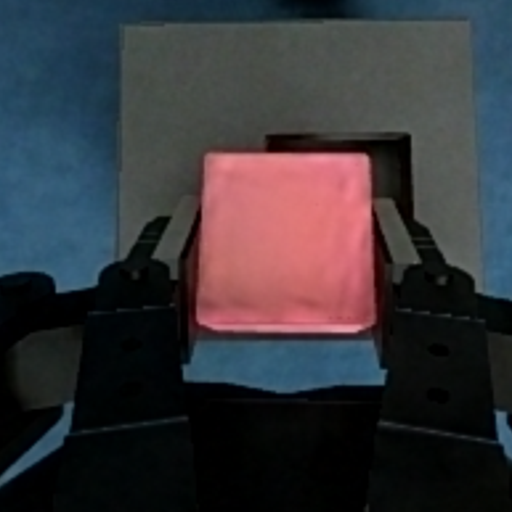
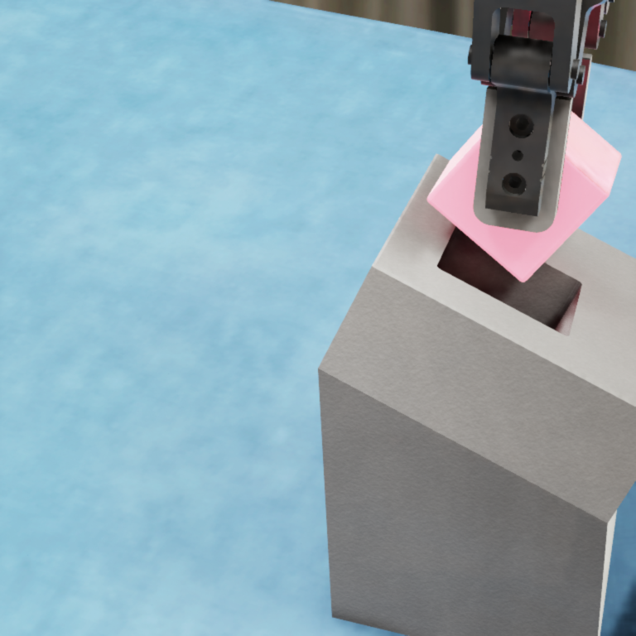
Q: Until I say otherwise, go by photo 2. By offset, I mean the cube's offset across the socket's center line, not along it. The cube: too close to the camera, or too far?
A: Too far
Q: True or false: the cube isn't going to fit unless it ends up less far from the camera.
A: True
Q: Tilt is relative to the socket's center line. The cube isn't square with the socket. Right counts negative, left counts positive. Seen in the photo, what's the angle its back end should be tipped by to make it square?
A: 13°
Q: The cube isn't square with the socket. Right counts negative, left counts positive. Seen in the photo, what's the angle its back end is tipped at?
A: -13°
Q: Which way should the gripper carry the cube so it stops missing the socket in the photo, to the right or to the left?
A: It should carry it to the right.
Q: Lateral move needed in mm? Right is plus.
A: 14.1 mm
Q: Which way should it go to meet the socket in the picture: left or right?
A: Right
